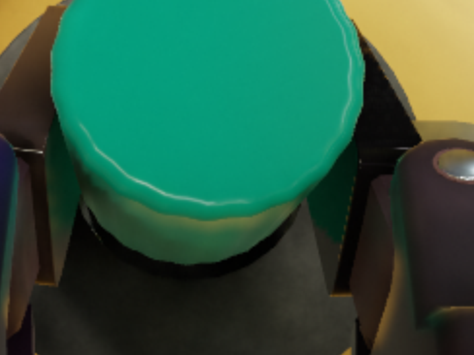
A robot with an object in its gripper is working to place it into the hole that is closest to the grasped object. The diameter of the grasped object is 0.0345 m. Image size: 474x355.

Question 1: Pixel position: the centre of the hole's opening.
x=190, y=166
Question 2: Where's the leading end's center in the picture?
x=189, y=156
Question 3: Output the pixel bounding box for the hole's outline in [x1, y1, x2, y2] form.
[73, 61, 307, 280]
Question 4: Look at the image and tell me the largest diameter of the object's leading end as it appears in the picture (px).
225
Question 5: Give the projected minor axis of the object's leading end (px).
208
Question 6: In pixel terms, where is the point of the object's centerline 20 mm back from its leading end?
x=198, y=114
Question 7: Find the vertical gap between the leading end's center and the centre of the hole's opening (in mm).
5
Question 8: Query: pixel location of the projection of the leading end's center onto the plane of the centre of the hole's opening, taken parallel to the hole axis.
x=189, y=163
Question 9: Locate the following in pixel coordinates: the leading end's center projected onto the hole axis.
x=190, y=158
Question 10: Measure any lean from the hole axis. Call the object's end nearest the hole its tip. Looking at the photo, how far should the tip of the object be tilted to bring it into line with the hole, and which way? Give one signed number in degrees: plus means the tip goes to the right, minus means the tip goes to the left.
3.3°
